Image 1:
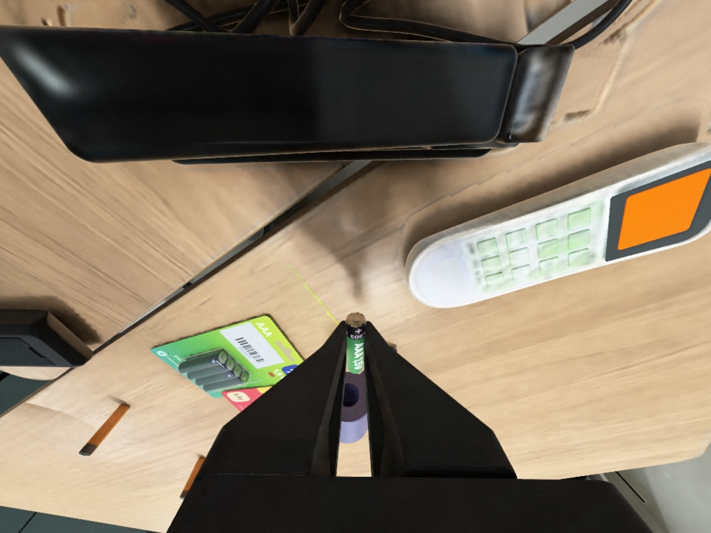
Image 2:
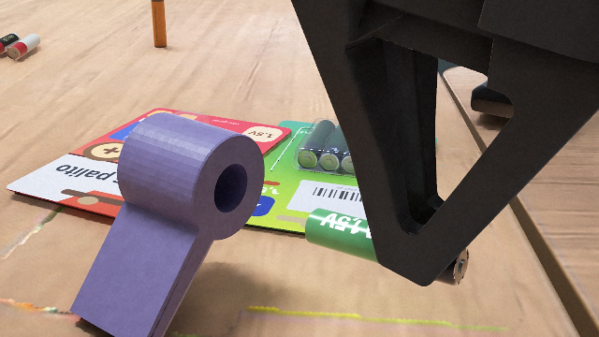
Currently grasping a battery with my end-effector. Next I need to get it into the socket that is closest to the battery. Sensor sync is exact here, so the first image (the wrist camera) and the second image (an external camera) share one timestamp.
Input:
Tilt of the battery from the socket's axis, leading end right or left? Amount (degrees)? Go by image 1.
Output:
right, 0.5 deg
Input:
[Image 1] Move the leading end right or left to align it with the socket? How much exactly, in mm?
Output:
left, 5 mm
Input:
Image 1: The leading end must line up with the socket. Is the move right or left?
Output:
left
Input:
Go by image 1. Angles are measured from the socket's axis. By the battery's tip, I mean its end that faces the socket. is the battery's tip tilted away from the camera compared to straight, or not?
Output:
yes
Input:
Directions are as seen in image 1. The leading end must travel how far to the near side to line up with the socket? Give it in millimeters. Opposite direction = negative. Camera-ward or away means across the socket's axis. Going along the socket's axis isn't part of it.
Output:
0
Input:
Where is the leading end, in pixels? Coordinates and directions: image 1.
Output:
(355, 365)
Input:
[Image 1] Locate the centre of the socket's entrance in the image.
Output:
(348, 394)
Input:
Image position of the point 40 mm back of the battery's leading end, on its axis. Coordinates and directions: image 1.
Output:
(355, 323)
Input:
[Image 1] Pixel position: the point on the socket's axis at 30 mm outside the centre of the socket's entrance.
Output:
(347, 369)
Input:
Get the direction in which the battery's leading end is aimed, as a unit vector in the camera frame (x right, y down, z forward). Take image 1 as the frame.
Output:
[-0.01, 0.81, 0.59]
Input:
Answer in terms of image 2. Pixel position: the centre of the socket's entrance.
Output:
(231, 188)
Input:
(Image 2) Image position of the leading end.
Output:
(314, 225)
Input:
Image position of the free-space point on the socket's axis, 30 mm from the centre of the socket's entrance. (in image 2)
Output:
(310, 215)
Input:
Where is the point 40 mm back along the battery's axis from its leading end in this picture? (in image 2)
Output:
(448, 262)
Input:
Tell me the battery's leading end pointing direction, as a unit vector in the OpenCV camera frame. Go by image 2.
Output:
[-0.82, -0.18, 0.55]
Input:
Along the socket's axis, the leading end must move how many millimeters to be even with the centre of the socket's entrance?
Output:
35 mm
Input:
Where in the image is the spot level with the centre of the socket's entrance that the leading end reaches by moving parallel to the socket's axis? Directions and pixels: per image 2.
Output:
(221, 192)
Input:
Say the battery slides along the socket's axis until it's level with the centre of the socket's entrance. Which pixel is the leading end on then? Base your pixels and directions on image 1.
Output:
(354, 395)
